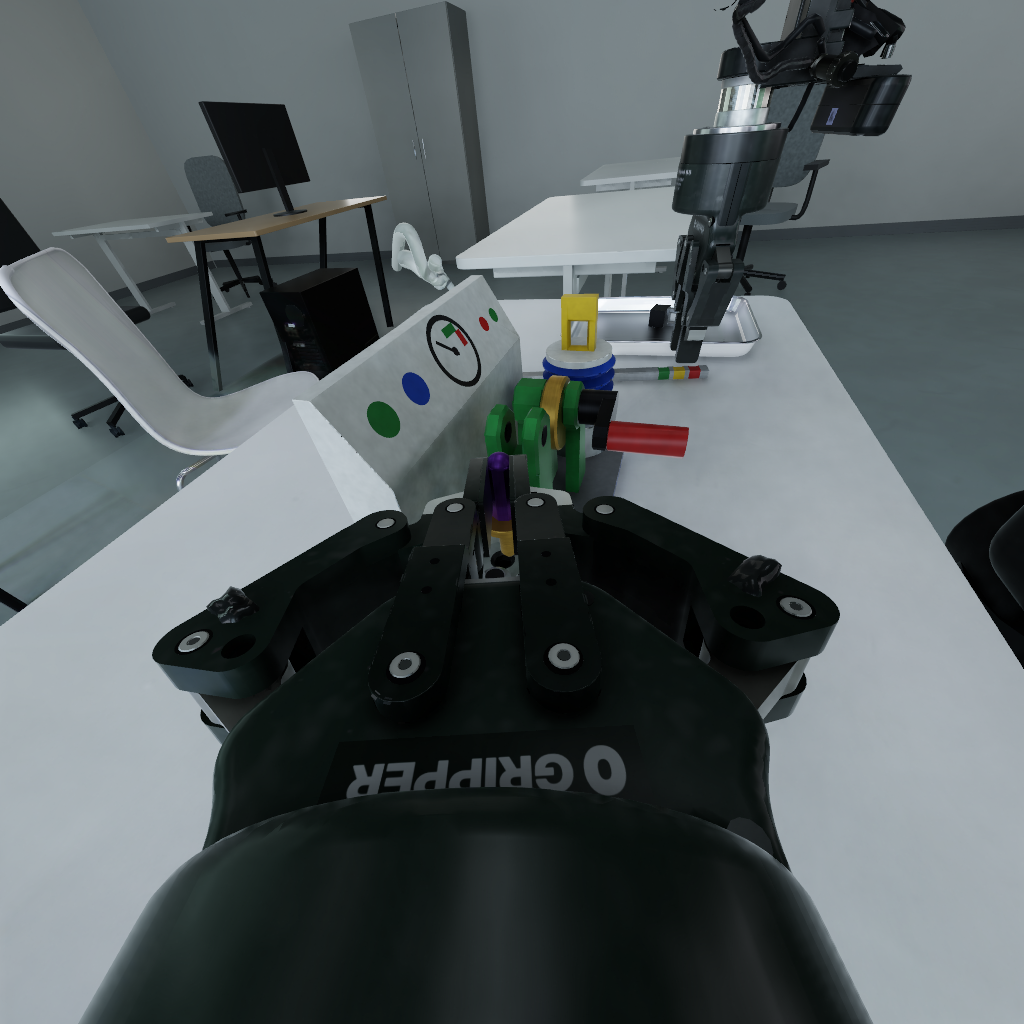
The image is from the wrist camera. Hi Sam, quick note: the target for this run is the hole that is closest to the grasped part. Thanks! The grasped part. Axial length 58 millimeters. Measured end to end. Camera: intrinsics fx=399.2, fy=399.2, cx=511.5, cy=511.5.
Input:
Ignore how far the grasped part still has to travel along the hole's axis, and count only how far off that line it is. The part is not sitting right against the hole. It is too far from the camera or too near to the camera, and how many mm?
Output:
Too near to the camera, by 6.4 mm.
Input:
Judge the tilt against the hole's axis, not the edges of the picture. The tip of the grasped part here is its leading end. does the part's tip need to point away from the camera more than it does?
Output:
no
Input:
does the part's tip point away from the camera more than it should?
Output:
yes
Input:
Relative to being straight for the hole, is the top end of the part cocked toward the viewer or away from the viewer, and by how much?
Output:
Toward the viewer, 2.0°
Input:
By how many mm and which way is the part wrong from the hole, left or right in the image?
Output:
3.9 mm right
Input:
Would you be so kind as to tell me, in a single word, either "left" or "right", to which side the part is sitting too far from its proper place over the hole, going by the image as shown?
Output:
right
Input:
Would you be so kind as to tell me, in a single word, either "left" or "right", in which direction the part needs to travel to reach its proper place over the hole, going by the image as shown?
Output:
left
